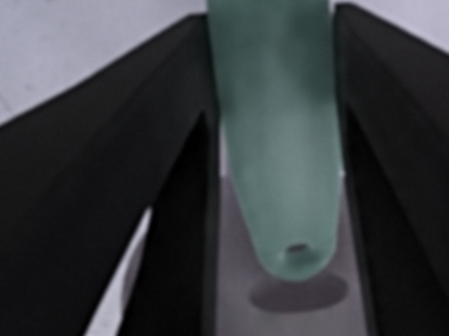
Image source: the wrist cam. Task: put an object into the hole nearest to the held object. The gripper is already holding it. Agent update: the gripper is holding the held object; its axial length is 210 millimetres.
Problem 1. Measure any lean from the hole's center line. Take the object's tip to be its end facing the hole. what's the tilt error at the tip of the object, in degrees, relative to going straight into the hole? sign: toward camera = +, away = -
+7°
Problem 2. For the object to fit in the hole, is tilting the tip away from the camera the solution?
Yes
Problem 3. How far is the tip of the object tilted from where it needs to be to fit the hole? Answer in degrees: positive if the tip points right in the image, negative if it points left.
+12°
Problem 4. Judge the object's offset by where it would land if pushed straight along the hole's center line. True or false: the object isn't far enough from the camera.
False
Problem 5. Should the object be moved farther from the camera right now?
No
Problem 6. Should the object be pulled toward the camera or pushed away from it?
pulled
